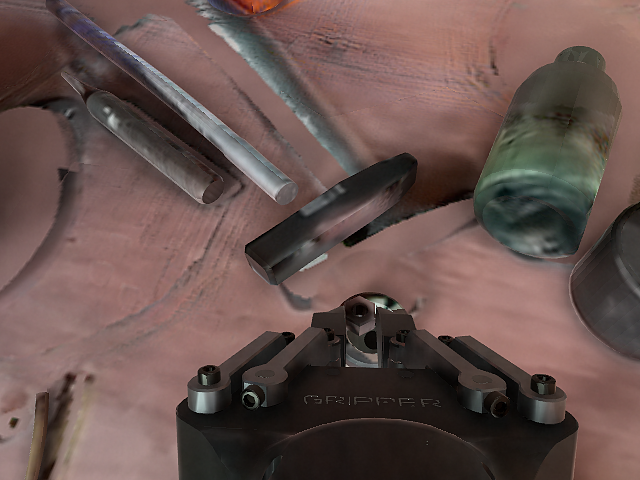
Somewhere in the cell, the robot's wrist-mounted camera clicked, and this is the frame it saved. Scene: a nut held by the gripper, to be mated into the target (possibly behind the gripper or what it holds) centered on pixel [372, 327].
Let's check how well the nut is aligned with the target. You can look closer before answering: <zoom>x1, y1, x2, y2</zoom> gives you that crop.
<zoom>290, 240, 450, 400</zoom>
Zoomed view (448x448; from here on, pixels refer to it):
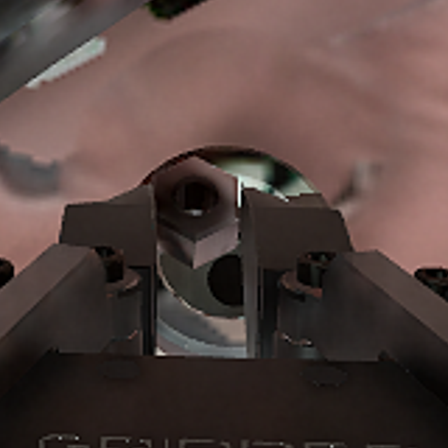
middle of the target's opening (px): (229, 245)
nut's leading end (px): (193, 227)
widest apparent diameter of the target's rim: 153 px
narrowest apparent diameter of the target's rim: 141 px
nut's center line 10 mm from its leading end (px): (194, 195)
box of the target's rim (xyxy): [154, 175, 306, 318]
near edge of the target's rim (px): (221, 318)
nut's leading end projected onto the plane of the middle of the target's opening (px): (191, 241)
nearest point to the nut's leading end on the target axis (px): (231, 230)
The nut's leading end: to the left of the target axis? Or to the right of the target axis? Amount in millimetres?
6.3 mm left
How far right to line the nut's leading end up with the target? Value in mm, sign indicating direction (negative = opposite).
6.3
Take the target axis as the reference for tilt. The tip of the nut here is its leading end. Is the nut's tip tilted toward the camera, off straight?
Yes.
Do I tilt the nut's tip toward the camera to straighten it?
No.
